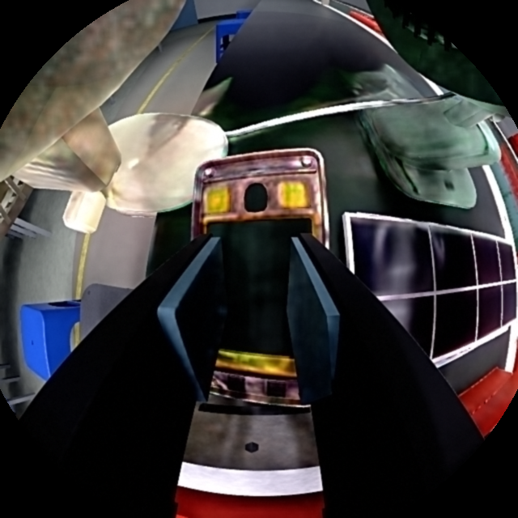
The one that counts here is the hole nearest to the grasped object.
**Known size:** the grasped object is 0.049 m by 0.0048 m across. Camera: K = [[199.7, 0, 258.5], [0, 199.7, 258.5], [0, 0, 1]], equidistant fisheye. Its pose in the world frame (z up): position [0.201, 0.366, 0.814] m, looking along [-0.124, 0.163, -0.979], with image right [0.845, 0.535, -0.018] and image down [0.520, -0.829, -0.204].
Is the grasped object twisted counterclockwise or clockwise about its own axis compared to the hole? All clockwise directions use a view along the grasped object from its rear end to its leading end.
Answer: Clockwise
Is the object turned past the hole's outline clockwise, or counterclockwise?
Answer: clockwise
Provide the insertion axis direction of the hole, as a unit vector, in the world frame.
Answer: [0.51, -0.80, -0.31]
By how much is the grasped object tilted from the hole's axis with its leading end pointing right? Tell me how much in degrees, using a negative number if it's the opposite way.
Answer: -1
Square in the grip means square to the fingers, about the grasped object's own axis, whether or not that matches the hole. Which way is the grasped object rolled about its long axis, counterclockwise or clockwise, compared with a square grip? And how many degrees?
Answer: Clockwise, 13 degrees
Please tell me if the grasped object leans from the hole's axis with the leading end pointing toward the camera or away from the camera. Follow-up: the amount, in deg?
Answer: Toward, 7 degrees
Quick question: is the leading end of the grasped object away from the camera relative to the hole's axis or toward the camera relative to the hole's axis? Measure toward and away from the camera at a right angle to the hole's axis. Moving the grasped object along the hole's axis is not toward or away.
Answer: Toward
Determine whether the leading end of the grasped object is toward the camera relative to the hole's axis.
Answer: Yes
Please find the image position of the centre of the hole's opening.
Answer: (253, 410)
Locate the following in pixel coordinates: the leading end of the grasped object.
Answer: (255, 399)
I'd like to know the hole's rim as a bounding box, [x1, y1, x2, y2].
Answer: [197, 402, 310, 412]
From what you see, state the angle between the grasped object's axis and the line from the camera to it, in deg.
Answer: 51 degrees
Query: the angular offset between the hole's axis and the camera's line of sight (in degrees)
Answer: 40 degrees
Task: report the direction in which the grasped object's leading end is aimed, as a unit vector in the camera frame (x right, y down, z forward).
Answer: [0.00, 1.00, -0.01]
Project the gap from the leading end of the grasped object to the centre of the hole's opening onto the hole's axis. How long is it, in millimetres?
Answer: 11 mm
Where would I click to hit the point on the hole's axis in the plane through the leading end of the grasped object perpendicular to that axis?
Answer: (253, 395)
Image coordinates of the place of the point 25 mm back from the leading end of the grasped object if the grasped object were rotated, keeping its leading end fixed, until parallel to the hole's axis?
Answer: (254, 350)
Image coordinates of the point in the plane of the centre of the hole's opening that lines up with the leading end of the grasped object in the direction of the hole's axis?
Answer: (256, 414)
